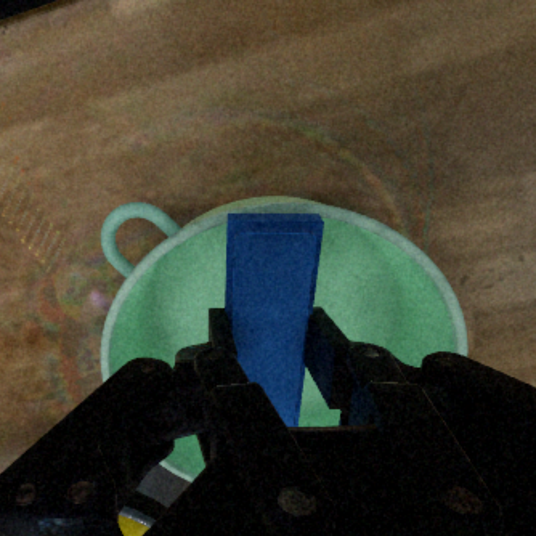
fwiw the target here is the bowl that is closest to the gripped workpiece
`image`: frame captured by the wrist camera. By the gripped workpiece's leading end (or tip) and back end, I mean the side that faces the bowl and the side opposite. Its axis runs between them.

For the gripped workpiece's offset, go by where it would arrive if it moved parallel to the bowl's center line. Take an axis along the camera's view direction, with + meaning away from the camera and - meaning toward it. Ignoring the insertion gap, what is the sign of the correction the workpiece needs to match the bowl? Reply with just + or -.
+

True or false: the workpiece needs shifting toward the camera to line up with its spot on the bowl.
False

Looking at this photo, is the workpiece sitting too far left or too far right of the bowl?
It's sitting too far left.
